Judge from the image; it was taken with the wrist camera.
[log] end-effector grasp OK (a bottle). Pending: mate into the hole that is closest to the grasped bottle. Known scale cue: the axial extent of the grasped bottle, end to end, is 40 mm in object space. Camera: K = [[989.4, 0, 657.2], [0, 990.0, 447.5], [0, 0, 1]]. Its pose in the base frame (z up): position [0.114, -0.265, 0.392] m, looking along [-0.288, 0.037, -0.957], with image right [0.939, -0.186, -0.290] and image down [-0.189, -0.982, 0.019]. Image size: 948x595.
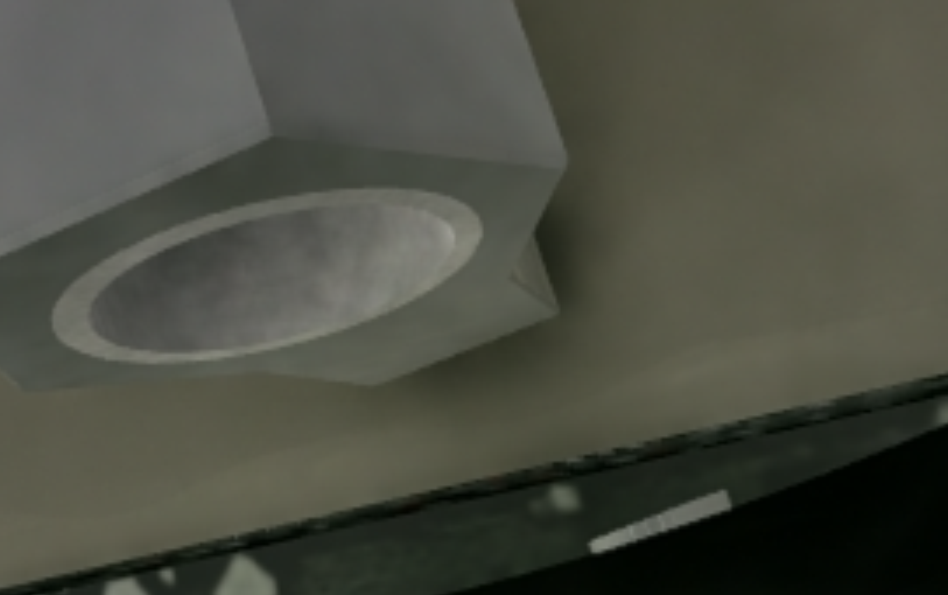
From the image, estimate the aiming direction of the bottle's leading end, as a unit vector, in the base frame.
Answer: [-0.19, 0.98, 0.01]
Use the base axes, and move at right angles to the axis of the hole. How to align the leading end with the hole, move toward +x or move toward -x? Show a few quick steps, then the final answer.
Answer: Move to the right ≈ -20.5 mm, along [0.90, 0.14, -0.42]
Move further from the camera ≈ -11.8 mm, along [-0.42, -0.07, -0.91]
x: -20.5 × 0.9 + -11.8 × -0.42 = -13.5 mm
Final answer: -x
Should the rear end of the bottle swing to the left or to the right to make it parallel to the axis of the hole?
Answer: Left
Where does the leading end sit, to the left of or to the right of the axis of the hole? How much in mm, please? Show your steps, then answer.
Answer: Leading end at (657, 516), hole at (283, 286)
Gap along the axis ≈ 23.0 mm
Pushed straight in, it lands at (565, 254)
Its miss has a component of 275.1 px to the right
Scale that way ≈ 13.39 px/mm
Offset = 275.1 / 13.39 = 20.5 mm
Final answer: Right, 20.5 mm
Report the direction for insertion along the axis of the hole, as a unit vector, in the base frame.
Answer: [-0.16, 0.99, 0.00]
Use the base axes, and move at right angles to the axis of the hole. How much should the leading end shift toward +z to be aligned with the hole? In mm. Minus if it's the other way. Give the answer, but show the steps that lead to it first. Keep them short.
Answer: Move to the right ≈ -20.5 mm, along [0.90, 0.14, -0.42]
Move further from the camera ≈ -11.8 mm, along [-0.42, -0.07, -0.91]
z: -20.5 × -0.42 + -11.8 × -0.91 = 19.3 mm
Final answer: 19.3
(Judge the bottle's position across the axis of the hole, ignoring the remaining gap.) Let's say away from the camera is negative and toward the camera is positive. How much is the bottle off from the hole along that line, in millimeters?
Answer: -11.8 mm
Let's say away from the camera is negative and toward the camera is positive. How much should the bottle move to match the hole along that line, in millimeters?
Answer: +11.8 mm
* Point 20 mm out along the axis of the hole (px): (373, 565)
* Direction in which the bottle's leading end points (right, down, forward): [-0.36, -0.93, 0.08]
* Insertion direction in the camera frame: [-0.33, -0.94, 0.08]
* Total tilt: 2 degrees
